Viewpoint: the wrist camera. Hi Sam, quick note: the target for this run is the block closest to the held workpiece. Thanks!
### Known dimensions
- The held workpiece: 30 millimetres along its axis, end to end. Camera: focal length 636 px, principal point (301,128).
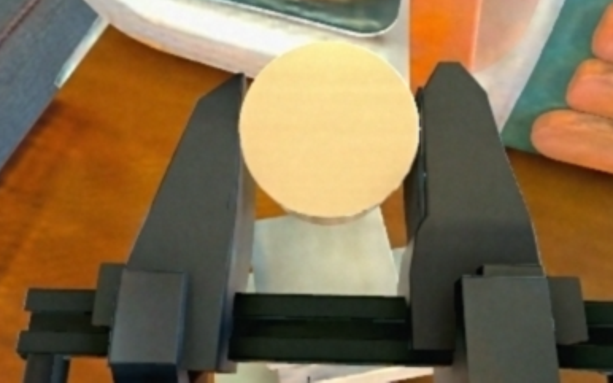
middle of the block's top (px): (324,270)
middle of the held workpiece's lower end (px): (328,154)
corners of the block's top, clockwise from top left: (245,220), (378,199), (412,326), (262,352)
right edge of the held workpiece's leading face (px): (399,156)
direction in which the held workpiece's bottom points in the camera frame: [0.04, 0.19, 0.98]
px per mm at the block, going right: 4.6
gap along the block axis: 18 mm
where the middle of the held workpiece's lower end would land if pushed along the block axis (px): (327,194)
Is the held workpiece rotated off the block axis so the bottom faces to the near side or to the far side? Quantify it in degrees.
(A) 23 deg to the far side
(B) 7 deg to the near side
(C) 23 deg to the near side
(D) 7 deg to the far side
A
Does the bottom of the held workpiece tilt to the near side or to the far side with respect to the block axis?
far side
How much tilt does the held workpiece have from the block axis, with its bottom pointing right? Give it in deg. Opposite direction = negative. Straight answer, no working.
0
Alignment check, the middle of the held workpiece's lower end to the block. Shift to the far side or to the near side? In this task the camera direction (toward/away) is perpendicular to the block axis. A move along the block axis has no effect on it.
near side
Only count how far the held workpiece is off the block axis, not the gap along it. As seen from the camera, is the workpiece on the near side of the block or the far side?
far
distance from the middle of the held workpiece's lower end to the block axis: 19 mm
